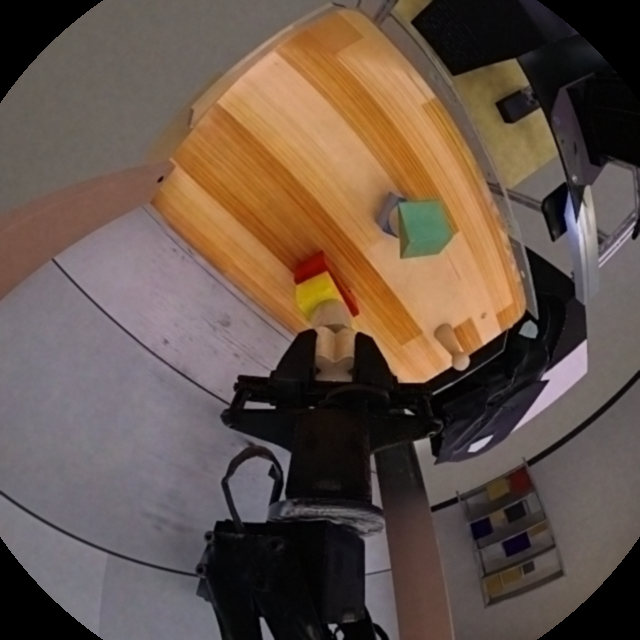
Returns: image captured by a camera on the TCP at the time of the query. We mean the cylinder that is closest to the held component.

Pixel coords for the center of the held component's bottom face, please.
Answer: (335, 342)
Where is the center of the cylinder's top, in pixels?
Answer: (334, 340)
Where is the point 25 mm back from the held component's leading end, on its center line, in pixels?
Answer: (334, 371)
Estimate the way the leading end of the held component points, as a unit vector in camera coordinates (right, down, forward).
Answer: [0.07, -0.60, 0.80]
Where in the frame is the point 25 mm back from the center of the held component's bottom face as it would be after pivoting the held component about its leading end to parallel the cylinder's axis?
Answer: (339, 371)
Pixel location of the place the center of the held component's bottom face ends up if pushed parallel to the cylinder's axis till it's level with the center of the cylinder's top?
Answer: (334, 338)
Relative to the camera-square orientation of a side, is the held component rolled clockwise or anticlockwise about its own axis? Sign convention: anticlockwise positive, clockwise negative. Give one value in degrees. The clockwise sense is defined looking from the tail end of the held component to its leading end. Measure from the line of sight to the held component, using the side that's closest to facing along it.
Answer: 0
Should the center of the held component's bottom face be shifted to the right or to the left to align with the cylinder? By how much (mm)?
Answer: Left, 0.5 mm
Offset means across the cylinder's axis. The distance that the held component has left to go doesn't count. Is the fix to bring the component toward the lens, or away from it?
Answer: Away from the lens, 1.6 mm.
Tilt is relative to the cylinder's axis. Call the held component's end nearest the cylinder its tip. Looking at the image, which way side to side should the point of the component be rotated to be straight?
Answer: Left
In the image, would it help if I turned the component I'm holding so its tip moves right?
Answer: No
